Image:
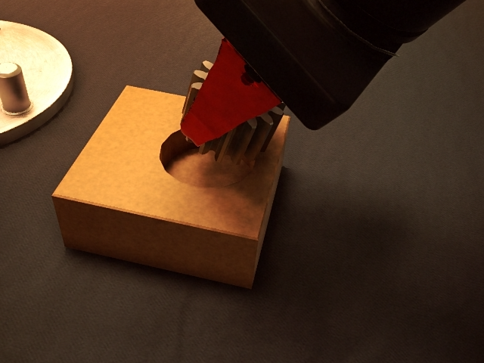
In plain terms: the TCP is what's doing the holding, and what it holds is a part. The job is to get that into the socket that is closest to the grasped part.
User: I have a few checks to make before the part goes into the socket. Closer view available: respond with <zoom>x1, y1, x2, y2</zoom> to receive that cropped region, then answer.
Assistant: <zoom>150, 40, 350, 240</zoom>
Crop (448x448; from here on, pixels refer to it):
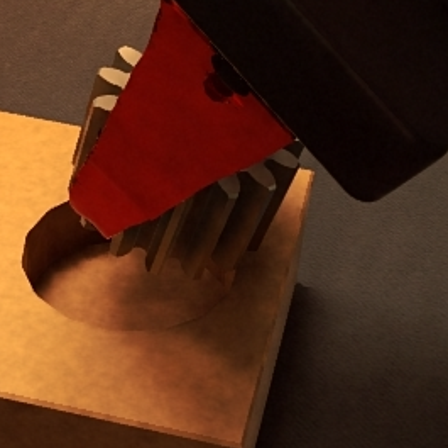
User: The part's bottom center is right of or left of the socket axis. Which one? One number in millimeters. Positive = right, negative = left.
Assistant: +7
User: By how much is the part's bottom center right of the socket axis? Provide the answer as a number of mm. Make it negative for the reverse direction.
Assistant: +7
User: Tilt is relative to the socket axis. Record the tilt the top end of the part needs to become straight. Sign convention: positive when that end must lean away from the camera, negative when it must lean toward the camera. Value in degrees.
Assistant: 8°
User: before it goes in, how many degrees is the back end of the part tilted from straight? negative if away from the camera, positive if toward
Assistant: +8°
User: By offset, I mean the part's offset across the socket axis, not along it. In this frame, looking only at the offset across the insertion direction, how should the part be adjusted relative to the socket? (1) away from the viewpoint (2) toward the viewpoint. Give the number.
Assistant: 2
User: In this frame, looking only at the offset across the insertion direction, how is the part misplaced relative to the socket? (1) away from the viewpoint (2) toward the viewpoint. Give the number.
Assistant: 1
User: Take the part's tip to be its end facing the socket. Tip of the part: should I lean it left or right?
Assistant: Right.
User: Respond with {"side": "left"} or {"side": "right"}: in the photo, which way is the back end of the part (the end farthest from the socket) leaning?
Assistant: {"side": "right"}
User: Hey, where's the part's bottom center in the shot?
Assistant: (168, 198)
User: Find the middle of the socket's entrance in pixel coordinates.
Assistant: (130, 255)
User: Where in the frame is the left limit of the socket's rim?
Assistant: (21, 249)
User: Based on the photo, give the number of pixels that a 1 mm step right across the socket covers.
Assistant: 4.9
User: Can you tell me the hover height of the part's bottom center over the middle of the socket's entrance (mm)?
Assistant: 8 mm
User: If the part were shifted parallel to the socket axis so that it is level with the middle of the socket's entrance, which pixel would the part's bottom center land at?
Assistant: (166, 228)
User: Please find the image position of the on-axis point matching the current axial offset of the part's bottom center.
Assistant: (131, 225)
